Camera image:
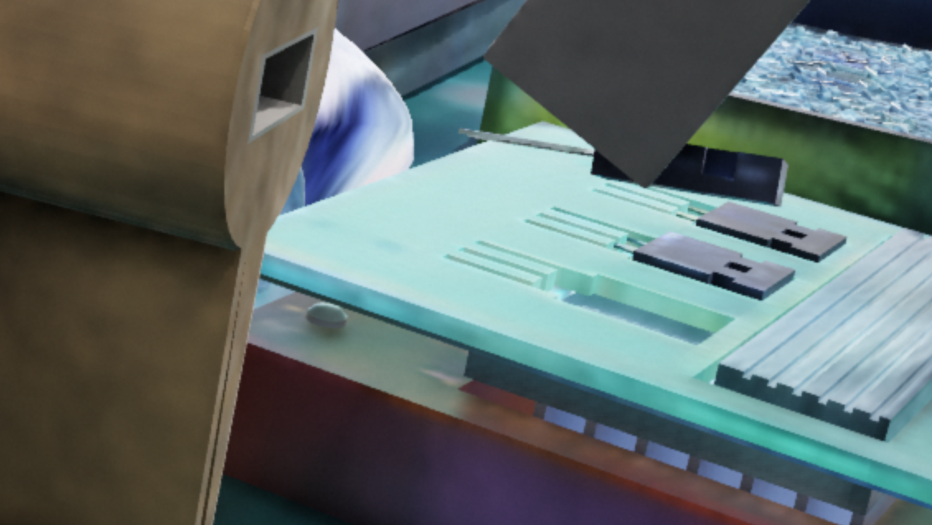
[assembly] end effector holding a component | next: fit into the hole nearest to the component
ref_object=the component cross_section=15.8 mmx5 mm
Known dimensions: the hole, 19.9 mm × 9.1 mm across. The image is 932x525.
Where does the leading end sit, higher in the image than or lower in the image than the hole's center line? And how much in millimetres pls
lower, 0.8 mm

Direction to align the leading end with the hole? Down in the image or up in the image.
up

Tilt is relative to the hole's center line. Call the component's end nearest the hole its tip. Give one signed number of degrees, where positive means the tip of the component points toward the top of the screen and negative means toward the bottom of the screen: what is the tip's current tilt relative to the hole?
-4

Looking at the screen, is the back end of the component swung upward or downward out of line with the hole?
upward

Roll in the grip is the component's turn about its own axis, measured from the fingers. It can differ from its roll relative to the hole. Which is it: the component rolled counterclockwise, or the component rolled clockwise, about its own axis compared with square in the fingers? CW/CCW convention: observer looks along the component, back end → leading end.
clockwise

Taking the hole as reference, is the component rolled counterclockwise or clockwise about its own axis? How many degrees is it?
clockwise, 14 degrees

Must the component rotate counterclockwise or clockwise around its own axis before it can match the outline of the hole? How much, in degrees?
counterclockwise, 14 degrees

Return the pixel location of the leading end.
(467, 133)

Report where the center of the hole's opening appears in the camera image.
(284, 83)

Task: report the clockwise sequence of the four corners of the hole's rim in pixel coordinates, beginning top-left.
(265, 58), (314, 33), (301, 105), (252, 135)

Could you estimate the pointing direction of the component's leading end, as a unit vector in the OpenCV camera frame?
[-0.96, -0.16, 0.22]

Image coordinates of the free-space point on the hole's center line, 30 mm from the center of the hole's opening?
(528, 140)

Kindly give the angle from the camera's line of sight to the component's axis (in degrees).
80 degrees

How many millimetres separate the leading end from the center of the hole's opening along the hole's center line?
22.8 mm

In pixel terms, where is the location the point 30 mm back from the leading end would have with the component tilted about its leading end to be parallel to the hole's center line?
(720, 193)

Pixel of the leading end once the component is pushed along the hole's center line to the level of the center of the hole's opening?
(282, 89)
